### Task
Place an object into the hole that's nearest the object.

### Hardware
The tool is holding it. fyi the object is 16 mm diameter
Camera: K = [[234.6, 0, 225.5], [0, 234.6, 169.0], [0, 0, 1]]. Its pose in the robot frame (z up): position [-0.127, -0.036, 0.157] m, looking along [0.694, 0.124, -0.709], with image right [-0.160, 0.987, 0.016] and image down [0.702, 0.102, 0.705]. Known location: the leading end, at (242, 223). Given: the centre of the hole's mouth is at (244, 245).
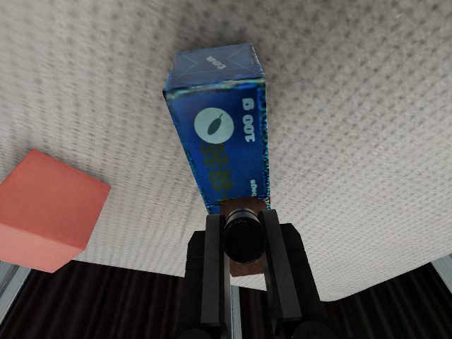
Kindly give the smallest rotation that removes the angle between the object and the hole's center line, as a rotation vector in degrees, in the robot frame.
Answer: [3, -8, 1]

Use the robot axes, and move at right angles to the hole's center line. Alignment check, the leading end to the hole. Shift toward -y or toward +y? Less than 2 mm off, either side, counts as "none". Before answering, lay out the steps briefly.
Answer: Move to the right ≈ 0.4 mm, along [-0.24, 0.97, 0.06]
Move toward the bottom of the picture ≈ 10.9 mm, along [0.49, 0.07, 0.87]
y: 0.4 × 0.97 + 10.9 × 0.07 = 1.2 mm
=> none

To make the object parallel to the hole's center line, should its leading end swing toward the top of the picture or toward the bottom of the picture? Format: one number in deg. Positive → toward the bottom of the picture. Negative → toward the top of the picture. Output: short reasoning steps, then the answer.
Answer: Leading end at (242, 223)
30 mm back along its center line: (243, 233)
If it were straight, that would be at (240, 220)
The difference has a component of 12.7 px toward the bottom of the picture
At about 2.81 px/mm, that's 12.7 / 2.81 = 4.5 mm
Its tail end leans asin(4.5 / 30) = 9° that way, so its leading end points toward the top of the picture
=> 9

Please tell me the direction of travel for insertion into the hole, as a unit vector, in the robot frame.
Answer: [0.84, 0.24, -0.49]

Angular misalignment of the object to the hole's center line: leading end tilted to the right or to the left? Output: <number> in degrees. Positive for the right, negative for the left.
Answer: -2

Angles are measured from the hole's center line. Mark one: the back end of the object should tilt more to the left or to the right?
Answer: left

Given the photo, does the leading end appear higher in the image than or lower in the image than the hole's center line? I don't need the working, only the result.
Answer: higher

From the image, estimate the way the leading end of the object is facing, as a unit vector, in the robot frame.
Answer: [0.76, 0.20, -0.62]

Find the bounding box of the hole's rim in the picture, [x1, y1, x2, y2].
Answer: [226, 226, 263, 265]

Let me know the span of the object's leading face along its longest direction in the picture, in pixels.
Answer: 33 px

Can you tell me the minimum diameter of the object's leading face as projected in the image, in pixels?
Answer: 32 px

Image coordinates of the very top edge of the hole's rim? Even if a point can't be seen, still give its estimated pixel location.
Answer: (244, 226)

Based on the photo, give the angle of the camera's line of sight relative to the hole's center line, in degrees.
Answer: 3 degrees

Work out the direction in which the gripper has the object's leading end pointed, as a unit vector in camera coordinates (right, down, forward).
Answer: [0.06, 0.12, 0.99]

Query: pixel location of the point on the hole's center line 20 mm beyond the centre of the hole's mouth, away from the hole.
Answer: (243, 247)

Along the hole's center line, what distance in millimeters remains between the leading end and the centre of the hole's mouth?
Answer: Hard to tell when looking along the axis: about 11 to 26 mm. A side view would settle it.

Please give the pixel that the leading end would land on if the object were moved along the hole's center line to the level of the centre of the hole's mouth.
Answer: (243, 225)
